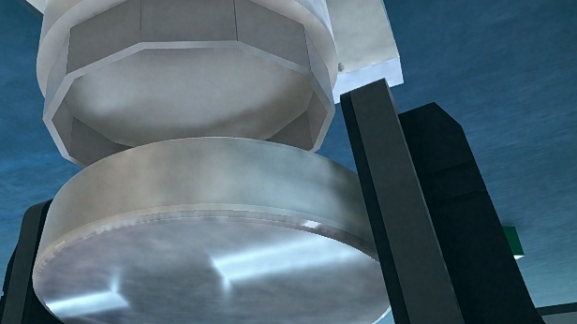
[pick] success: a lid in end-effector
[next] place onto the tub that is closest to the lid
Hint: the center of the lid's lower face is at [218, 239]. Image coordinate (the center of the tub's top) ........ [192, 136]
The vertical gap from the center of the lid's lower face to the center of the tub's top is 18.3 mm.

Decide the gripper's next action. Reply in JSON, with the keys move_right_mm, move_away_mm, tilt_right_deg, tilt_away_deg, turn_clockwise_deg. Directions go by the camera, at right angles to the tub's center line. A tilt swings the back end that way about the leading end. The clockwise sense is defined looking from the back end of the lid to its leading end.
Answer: {"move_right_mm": -3.9, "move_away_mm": -5.6, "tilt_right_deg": 4, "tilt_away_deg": 9, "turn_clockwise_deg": 0}

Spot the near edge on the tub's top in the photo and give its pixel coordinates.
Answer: [184, 37]

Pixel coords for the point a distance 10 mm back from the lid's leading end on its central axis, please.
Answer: [217, 293]

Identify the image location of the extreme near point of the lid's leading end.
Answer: [220, 132]

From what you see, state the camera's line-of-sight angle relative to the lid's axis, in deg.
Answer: 61.5°

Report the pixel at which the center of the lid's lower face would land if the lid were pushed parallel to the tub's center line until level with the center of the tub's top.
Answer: [213, 150]
